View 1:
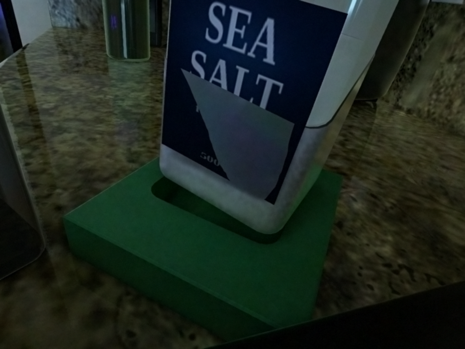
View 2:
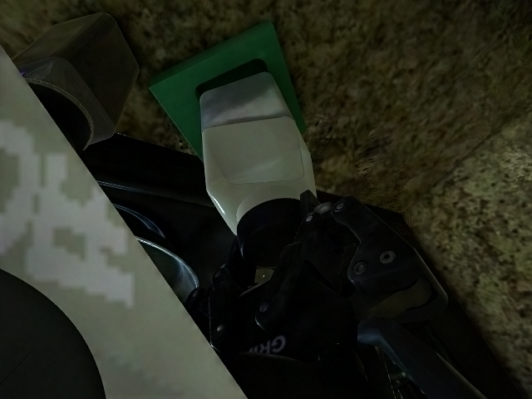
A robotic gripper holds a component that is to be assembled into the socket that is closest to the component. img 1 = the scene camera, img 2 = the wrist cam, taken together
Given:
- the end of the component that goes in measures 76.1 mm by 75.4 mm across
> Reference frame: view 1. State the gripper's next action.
Swing the component's tail end 4° left, pivoting on its leading end. Turn it 7° counterclockwise, as seen from its tail end. Shift the component 4.3 mm left and 1.8 mm farther from the camera. Then guide it straight in.
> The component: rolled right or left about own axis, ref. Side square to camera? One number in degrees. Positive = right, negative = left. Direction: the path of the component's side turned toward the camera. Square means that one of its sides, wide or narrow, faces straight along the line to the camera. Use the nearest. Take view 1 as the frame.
-22
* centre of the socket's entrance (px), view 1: (234, 183)
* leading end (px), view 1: (242, 176)
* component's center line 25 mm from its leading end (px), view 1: (252, 139)
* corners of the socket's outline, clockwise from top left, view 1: (141, 192), (210, 142), (307, 175), (274, 250)
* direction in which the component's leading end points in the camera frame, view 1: [-0.20, 0.82, 0.54]
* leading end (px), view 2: (244, 113)
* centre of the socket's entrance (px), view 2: (242, 106)
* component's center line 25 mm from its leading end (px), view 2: (248, 126)
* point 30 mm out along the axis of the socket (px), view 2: (245, 120)
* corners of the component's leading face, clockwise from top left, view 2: (197, 93), (269, 68), (283, 129), (223, 149)
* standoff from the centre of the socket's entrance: 7.2 mm
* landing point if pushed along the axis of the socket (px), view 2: (243, 110)
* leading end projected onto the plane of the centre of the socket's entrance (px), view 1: (240, 186)
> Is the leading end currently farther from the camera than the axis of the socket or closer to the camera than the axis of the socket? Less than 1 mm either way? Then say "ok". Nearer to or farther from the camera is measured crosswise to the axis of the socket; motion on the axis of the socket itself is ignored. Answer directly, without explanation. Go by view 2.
farther
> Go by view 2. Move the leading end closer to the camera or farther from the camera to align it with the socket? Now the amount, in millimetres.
4.6 mm closer
